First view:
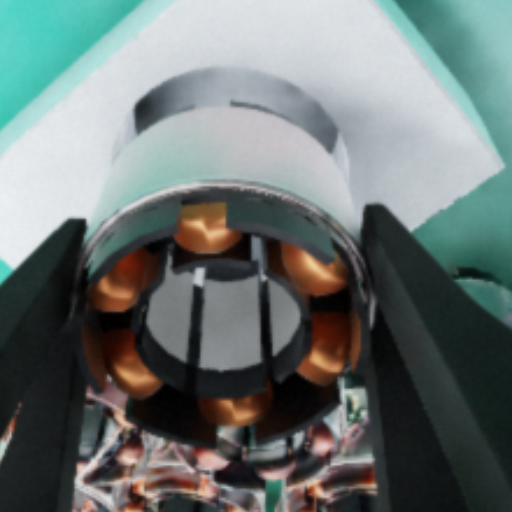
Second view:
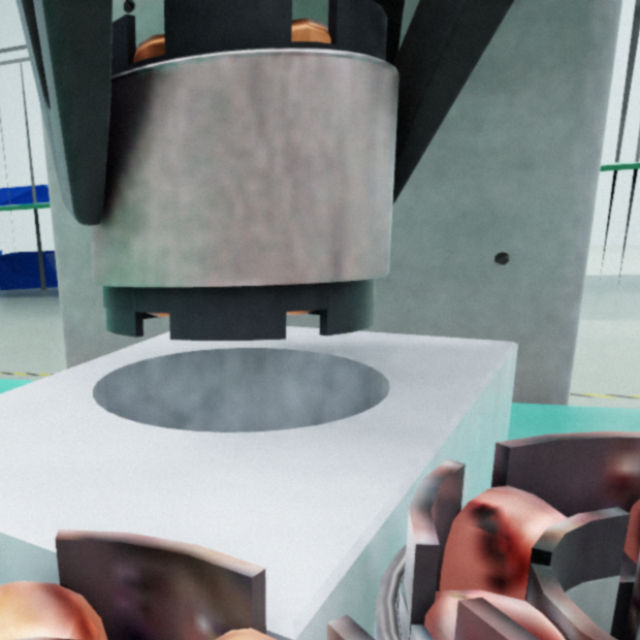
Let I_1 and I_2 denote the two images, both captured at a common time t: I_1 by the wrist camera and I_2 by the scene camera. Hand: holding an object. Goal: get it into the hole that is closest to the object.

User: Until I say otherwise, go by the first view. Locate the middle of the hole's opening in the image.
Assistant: (229, 177)
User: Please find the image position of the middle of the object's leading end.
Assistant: (225, 204)
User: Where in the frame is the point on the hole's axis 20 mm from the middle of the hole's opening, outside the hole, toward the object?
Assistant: (221, 237)
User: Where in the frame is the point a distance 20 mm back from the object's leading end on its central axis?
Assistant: (223, 264)
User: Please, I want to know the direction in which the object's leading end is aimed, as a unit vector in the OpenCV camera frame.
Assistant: [0.01, -0.34, 0.94]
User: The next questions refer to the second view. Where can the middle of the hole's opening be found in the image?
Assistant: (235, 381)
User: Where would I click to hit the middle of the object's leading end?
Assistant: (234, 323)
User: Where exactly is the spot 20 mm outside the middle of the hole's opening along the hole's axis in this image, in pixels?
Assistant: (232, 256)
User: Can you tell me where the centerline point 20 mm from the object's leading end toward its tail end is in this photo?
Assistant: (235, 191)
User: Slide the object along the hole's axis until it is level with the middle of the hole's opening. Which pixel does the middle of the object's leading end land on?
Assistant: (235, 382)
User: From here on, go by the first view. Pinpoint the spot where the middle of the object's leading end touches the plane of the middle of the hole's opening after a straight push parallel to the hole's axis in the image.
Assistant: (229, 178)
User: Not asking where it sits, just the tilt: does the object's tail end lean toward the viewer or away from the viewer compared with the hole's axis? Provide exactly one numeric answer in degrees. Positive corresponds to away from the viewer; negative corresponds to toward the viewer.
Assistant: -5
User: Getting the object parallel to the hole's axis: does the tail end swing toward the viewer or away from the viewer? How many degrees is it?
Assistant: 5° away
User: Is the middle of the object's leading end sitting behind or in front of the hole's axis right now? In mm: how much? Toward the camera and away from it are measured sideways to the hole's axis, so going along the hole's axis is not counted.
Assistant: 0 mm
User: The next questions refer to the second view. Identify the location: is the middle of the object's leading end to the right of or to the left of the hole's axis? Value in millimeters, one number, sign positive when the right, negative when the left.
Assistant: 0
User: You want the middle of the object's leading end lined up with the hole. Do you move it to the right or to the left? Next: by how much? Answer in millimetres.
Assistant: 0 mm
